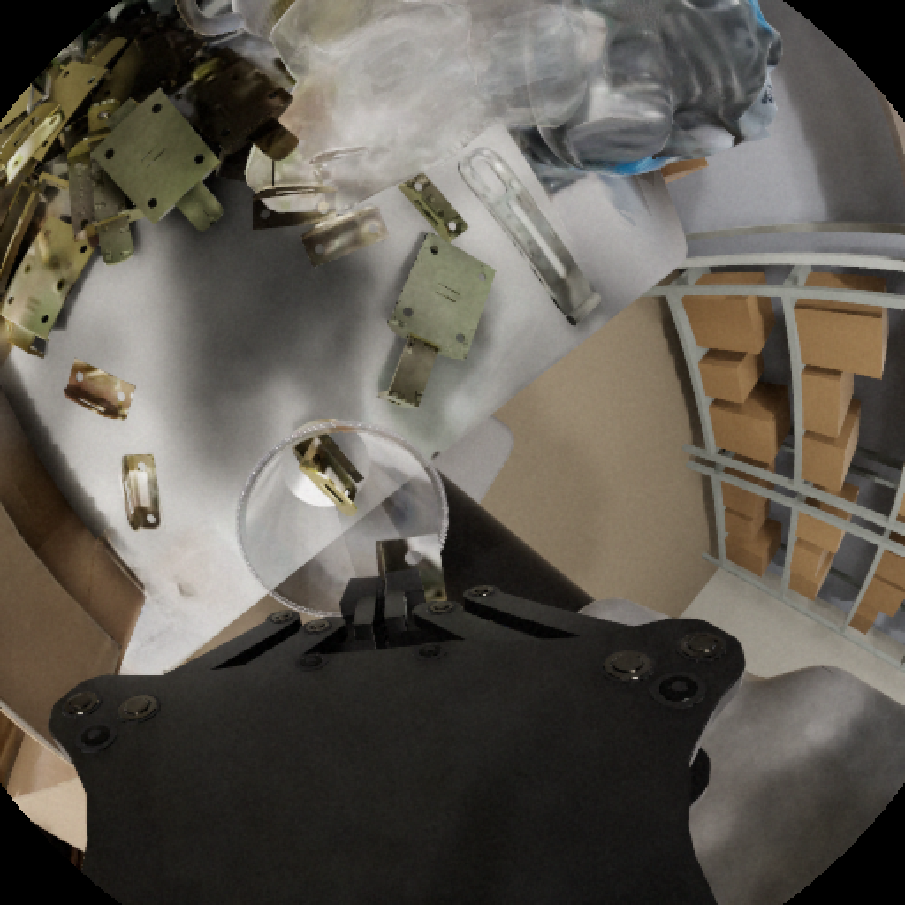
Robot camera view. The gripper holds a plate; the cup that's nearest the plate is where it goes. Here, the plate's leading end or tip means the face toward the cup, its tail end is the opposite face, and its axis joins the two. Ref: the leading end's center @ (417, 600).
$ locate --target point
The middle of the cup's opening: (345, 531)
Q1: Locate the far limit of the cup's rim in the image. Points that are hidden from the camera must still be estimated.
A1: (380, 604)
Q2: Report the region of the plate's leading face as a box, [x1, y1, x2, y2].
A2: [376, 531, 454, 658]
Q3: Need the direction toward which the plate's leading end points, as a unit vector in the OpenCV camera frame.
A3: [-0.15, -0.12, 0.98]
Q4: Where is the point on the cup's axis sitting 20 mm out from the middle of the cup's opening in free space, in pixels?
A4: (356, 563)
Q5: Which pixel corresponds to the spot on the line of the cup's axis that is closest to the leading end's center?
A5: (359, 573)
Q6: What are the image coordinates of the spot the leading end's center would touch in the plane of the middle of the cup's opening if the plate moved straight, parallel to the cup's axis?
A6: (394, 558)
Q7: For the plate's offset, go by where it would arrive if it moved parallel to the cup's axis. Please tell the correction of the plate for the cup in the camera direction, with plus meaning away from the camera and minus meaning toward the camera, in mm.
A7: -16.5 mm
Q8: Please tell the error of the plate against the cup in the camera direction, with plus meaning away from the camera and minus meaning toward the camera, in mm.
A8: +16.5 mm
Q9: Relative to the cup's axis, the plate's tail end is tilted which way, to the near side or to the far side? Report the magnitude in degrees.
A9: 13 degrees to the near side
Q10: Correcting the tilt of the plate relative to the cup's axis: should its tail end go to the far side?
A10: yes
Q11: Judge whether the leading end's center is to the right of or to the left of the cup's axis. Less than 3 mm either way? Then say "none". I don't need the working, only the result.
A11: right
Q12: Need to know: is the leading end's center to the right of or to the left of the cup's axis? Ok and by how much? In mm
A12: 11.4 mm right
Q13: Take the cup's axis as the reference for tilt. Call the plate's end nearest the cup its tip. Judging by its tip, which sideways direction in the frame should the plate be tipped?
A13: Left
